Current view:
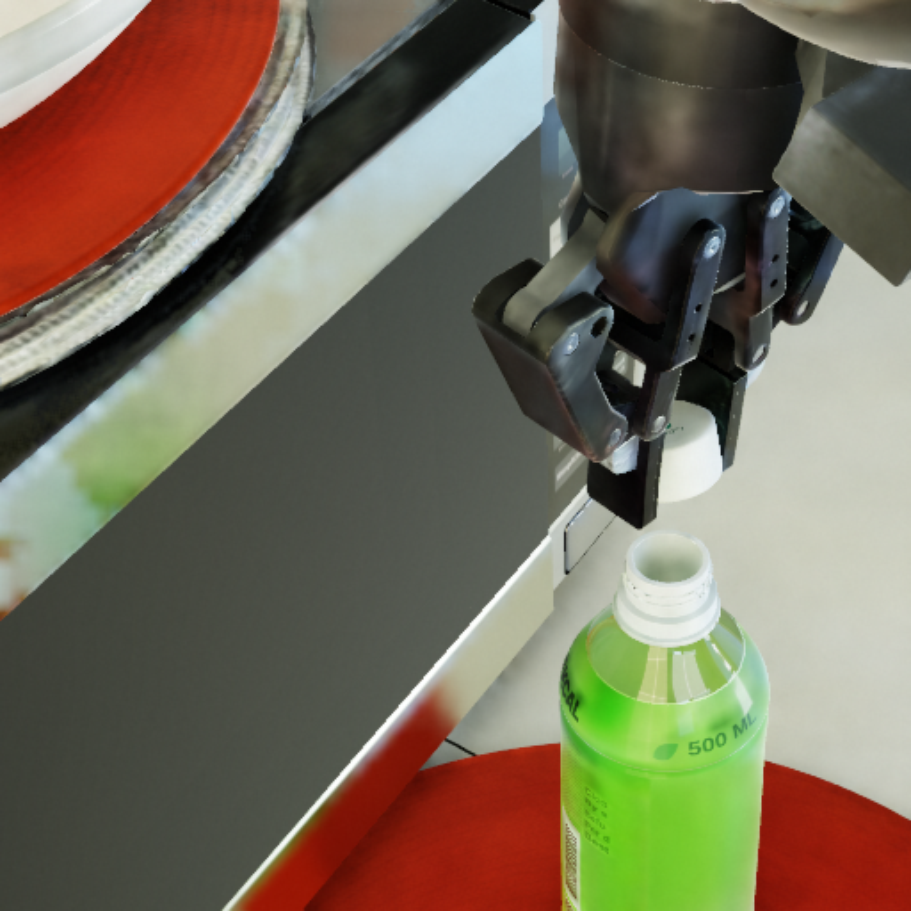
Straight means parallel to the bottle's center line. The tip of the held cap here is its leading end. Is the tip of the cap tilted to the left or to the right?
The tip is tilted to the right.
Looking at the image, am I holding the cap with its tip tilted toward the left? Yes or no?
No
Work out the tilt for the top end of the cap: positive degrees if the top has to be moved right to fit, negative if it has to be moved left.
+9.4°
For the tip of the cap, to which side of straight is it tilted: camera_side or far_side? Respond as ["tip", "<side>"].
["tip", "camera_side"]
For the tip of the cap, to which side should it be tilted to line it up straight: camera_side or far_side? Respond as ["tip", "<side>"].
["tip", "far_side"]
